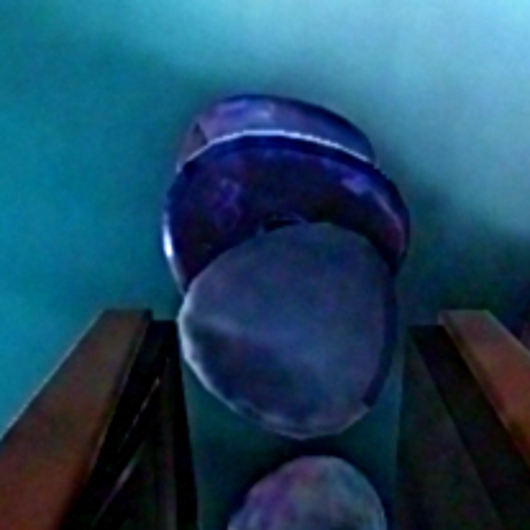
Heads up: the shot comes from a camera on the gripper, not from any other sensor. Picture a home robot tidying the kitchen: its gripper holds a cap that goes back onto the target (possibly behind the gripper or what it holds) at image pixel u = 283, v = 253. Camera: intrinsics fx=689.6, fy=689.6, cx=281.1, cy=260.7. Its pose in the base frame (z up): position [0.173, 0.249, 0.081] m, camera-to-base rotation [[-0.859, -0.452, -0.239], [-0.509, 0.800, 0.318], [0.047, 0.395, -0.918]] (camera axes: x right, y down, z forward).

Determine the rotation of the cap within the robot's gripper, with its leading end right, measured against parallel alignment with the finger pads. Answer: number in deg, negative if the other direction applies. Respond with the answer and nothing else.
0
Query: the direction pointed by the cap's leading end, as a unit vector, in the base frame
[-0.16, 0.23, -0.96]
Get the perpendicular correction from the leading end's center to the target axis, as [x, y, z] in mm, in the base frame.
[3.8, -4.8, 0.0]
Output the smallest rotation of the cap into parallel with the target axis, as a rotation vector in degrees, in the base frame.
[-13, -9, 0]
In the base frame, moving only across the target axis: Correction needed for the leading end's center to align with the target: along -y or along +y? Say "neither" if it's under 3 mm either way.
-y
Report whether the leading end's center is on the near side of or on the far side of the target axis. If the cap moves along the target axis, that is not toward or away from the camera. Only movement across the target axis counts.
far side
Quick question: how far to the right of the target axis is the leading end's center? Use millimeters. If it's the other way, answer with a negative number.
0
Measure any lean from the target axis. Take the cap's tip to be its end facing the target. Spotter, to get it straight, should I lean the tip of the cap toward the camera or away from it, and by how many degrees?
Toward the camera, 16°
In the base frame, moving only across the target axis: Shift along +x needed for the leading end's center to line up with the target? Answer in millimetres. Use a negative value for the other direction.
4
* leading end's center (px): (294, 328)
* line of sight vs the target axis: 23°
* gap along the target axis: 3 mm
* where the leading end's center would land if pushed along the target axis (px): (291, 311)
